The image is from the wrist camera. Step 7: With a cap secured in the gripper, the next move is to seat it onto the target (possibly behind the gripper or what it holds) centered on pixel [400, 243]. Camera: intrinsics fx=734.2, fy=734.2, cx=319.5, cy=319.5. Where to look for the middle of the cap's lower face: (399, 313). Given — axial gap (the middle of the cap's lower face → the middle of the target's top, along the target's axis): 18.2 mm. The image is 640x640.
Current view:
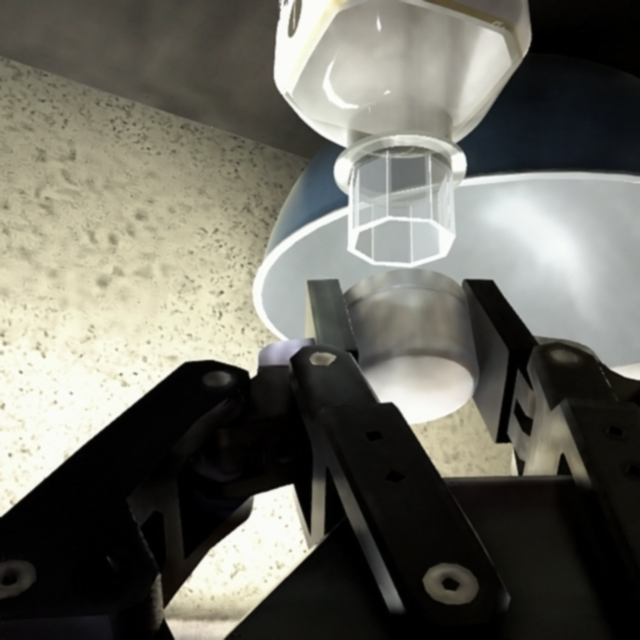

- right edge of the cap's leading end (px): (467, 306)
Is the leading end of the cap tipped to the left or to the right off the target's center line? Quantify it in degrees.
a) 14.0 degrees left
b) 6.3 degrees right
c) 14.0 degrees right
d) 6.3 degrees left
d
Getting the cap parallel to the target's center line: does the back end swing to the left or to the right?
left
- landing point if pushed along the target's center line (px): (398, 243)
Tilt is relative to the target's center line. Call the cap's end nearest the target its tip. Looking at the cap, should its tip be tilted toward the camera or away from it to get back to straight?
toward
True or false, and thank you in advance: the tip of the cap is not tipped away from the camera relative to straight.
False
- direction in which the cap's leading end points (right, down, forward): [-0.05, -0.78, 0.62]
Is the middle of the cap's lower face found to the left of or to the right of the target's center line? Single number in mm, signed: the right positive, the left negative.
0
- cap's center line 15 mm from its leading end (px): (407, 365)
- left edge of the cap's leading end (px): (332, 319)
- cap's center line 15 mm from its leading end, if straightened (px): (400, 374)
